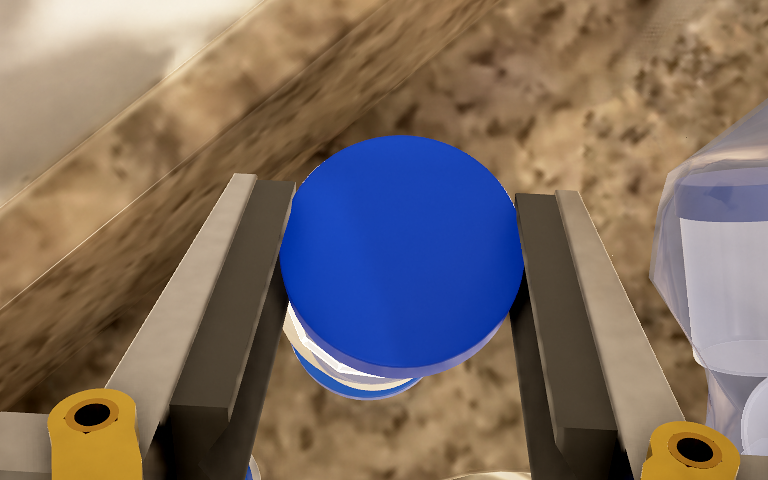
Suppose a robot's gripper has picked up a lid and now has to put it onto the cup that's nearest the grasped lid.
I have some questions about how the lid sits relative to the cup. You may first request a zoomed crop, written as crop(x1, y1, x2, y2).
crop(210, 120, 570, 480)
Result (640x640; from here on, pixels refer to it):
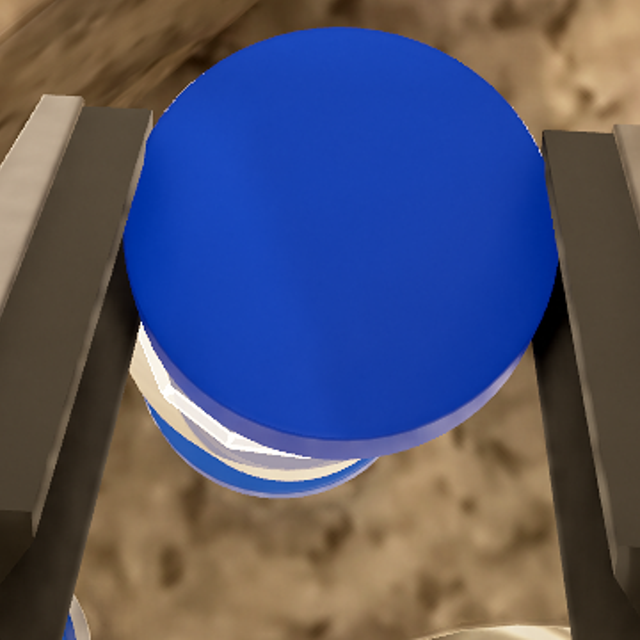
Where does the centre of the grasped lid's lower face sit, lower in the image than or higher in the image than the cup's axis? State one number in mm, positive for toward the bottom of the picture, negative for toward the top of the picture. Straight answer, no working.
0.1
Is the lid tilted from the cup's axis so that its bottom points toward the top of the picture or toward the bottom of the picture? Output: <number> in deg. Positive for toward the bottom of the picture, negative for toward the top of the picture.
6
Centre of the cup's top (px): [289, 295]
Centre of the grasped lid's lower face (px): [339, 253]
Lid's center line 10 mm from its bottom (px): [341, 224]
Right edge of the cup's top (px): [446, 295]
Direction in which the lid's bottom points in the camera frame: [-0.01, 0.32, 0.95]
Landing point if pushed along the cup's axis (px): [333, 295]
